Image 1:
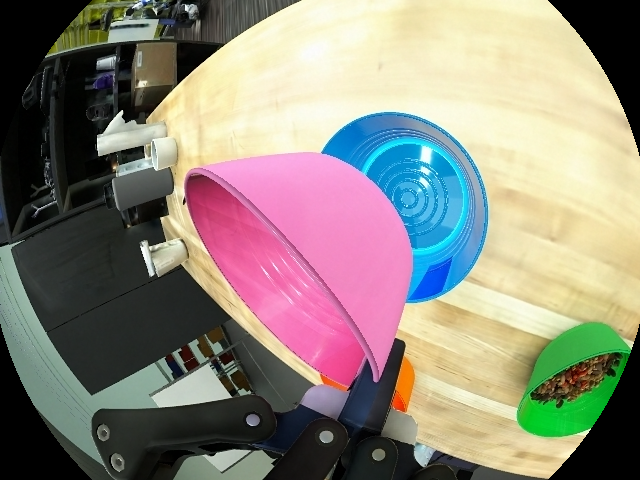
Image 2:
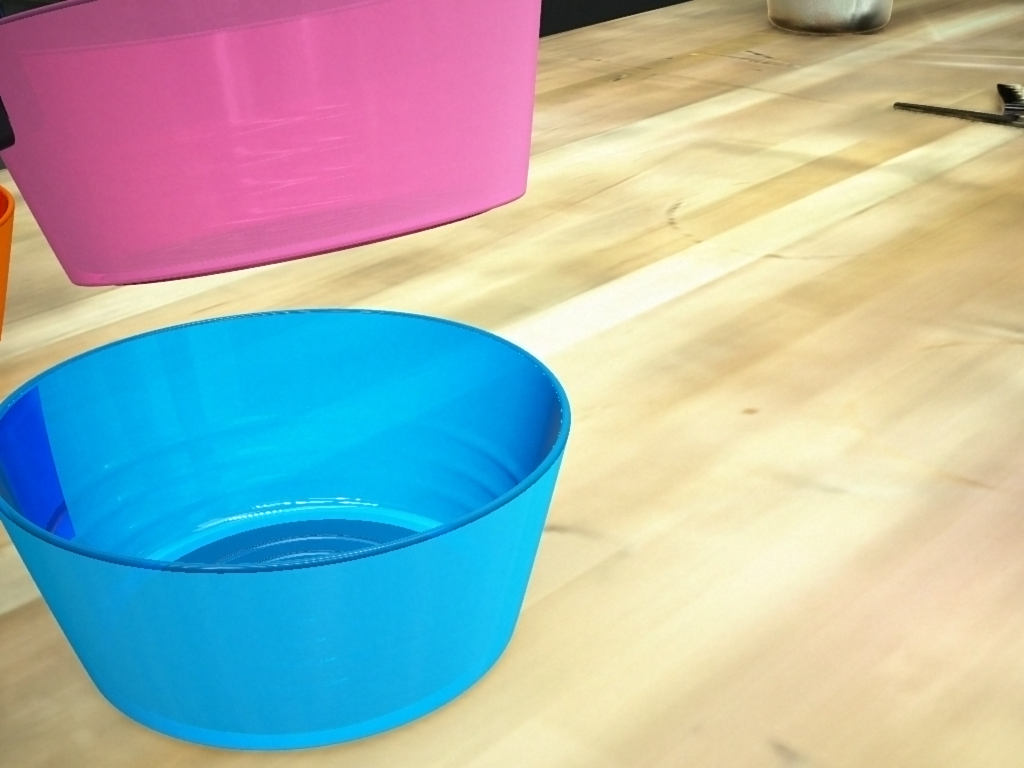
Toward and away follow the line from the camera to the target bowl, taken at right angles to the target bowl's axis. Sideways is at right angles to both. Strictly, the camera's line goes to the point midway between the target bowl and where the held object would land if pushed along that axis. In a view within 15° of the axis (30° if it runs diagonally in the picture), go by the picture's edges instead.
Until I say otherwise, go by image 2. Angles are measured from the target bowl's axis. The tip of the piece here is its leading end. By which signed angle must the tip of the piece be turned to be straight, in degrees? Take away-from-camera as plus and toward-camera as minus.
+14°
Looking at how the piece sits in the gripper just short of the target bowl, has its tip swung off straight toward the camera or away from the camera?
Its tip has swung 14° toward the camera.
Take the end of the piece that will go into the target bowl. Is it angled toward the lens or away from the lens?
Toward the lens
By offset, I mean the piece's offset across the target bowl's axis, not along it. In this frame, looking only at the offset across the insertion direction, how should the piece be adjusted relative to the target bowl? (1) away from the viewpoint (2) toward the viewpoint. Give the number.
2
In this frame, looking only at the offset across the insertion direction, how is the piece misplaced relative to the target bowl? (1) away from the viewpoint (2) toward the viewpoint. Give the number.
1
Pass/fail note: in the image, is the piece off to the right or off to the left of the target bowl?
Off to the right
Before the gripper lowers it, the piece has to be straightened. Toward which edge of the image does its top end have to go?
Right
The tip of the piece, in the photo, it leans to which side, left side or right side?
right
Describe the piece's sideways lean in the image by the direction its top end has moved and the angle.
Left, 7°
